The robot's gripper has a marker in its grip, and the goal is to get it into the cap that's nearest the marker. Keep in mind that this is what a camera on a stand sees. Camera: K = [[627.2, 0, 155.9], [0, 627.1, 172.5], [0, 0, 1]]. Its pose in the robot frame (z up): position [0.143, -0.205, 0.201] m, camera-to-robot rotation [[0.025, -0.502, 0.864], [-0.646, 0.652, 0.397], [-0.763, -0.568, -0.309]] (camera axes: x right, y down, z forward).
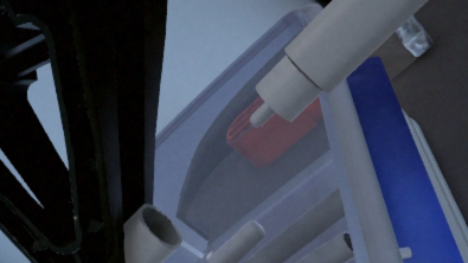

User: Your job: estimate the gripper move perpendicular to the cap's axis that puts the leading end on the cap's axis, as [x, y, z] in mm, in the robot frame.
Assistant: [0.5, 0.0, -2.1]

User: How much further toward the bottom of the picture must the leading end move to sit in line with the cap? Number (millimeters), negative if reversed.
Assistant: 1.8

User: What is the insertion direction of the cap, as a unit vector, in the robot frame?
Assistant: [-0.03, 1.00, 0.00]

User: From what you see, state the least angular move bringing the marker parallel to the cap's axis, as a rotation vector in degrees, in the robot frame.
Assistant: [0, 0, 1]

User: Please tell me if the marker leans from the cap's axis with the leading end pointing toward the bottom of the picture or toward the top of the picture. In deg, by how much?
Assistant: 0 degrees

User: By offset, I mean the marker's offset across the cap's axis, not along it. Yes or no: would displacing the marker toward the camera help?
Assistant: No

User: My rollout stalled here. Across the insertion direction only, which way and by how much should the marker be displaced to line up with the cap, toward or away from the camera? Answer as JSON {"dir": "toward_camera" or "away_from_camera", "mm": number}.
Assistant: {"dir": "away_from_camera", "mm": 1.3}
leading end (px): [252, 124]
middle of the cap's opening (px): [160, 226]
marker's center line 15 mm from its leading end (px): [305, 72]
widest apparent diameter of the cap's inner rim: 48 px
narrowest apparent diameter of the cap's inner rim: 20 px
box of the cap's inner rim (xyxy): [141, 207, 178, 244]
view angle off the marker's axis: 76 degrees
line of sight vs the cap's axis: 65 degrees
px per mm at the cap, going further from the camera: 1.8
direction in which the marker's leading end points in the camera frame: [-0.64, 0.66, 0.39]
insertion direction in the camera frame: [-0.65, 0.67, 0.37]
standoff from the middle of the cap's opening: 31.8 mm
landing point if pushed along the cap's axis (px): [153, 222]
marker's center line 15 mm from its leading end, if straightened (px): [305, 72]
